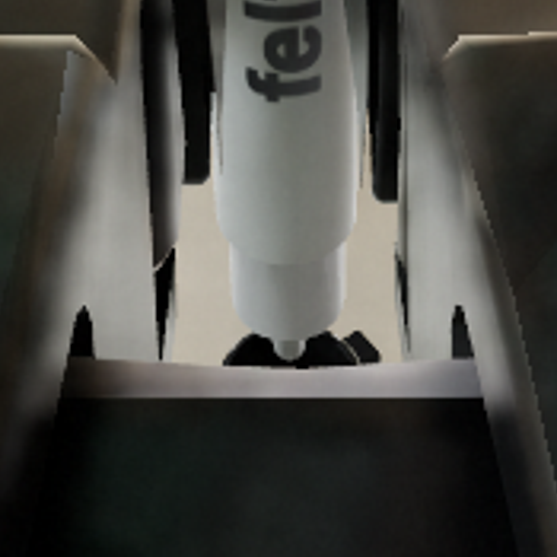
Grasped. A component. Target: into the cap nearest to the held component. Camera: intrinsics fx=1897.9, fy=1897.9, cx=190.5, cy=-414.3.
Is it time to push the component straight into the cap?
Yes. It's lined up and straight, so push it straight in.
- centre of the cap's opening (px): [291, 379]
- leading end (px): [289, 353]
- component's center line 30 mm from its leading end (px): [284, 85]
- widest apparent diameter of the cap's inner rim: 130 px
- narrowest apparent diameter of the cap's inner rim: 111 px
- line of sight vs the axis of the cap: 38 degrees
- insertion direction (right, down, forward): [0.03, 0.87, 0.49]
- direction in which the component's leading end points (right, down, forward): [0.04, 0.87, 0.49]
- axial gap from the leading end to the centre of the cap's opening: 3 mm
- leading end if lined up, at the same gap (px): [291, 353]
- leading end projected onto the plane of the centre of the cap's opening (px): [289, 379]
